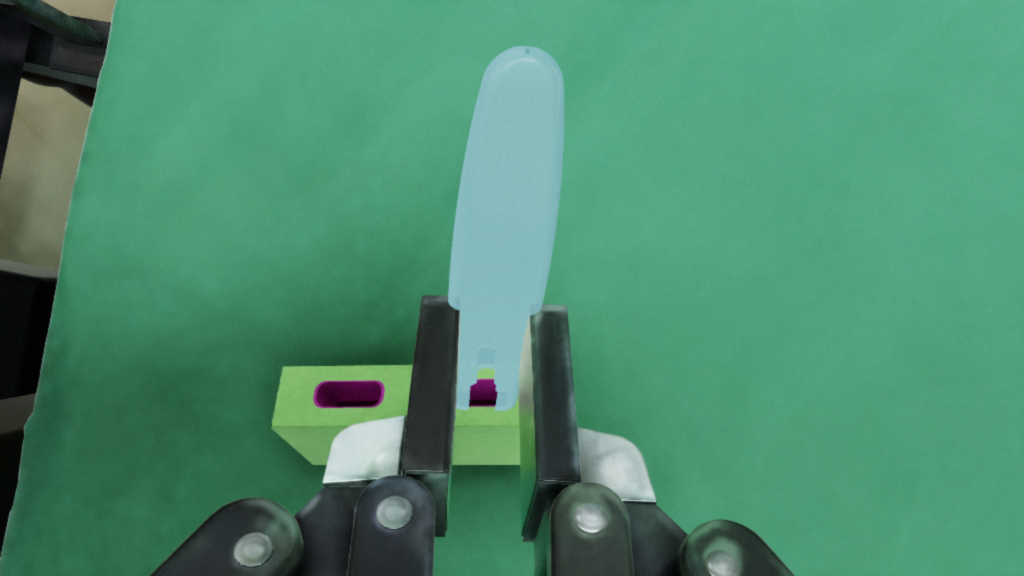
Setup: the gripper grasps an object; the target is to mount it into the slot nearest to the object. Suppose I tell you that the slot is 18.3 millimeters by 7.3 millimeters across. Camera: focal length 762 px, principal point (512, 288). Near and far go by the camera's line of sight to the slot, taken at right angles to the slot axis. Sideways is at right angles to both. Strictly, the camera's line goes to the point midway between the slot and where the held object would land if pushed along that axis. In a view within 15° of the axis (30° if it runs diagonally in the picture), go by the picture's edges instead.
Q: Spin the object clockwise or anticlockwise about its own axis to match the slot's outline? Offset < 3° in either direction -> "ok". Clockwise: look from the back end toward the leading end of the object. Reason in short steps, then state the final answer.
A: Across its leading end, its midline runs from (448, 397) to (515, 400)
Matched to the slot, that would run from (449, 397) to (515, 400)
So it's rolled about 1° anticlockwise
=> ok

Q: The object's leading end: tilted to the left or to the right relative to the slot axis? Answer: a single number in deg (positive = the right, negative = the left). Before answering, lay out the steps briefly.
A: Leading end at (482, 398)
50 mm back along its center line: (494, 307)
If it were straight, that would be at (445, 300)
The difference has a component of 43.4 px to the right
At about 5.42 px/mm, that's 43.4 / 5.42 = 8.0 mm
Its back end leans asin(8.0 / 50) = 9° that way, so its leading end points to the left
=> -9

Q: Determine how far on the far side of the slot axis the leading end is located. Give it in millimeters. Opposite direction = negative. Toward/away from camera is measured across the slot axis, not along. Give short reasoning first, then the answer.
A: Leading end at (482, 398), slot at (481, 392)
Gap along the axis ≈ 19.5 mm
Pushed straight in, it lands at (492, 425)
Its miss has a component of 34.8 px nearer to the camera
Scale that way ≈ 3.5 px/mm
Offset = 34.8 / 3.5 = 9.9 mm
=> -9.9
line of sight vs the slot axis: 23°
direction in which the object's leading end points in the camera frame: [-0.08, 0.47, 0.88]
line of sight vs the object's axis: 20°
